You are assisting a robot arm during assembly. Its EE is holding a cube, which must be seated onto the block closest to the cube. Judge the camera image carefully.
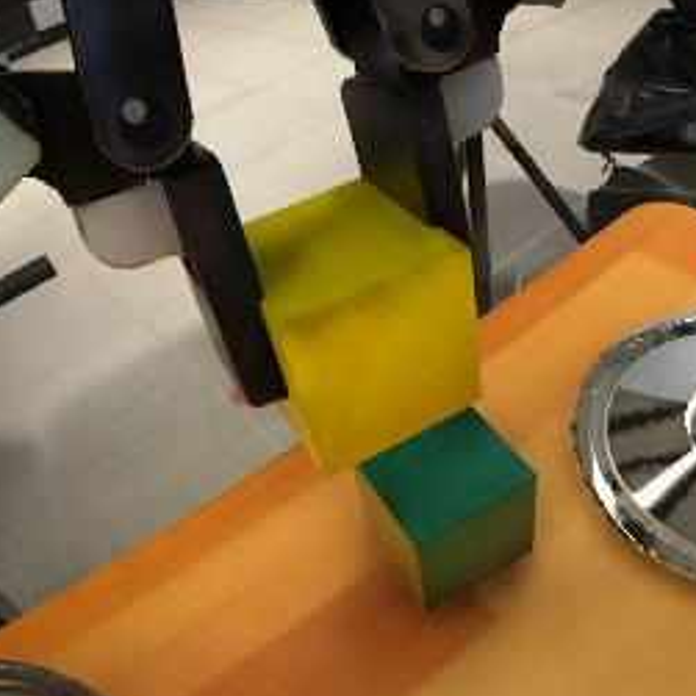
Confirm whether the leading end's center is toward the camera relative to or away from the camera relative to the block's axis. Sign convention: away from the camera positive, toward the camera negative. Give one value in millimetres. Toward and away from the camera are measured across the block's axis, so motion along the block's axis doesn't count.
-6.2
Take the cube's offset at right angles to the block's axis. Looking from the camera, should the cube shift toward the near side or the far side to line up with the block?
Far side
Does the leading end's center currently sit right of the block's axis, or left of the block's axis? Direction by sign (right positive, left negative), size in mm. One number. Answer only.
-12.1
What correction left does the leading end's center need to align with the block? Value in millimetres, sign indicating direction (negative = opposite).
-12.1
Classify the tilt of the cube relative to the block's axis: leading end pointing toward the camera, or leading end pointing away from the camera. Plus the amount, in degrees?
toward, 1.1 deg
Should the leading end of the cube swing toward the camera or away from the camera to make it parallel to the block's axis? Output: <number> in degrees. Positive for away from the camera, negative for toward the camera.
1.1
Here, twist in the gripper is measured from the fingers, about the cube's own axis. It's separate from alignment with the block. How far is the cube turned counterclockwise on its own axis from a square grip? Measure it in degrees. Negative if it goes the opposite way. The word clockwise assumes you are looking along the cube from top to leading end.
0.8
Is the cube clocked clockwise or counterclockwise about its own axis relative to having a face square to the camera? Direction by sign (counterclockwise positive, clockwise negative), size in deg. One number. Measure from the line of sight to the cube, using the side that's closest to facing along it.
19.5
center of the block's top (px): (440, 462)
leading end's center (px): (362, 385)
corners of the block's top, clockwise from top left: (345, 449), (460, 391), (541, 475), (416, 547)
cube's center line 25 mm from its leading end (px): (335, 263)
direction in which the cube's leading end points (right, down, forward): [0.19, 0.80, 0.57]
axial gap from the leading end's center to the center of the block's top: 31.5 mm
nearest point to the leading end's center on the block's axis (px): (428, 350)
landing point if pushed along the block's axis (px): (385, 495)
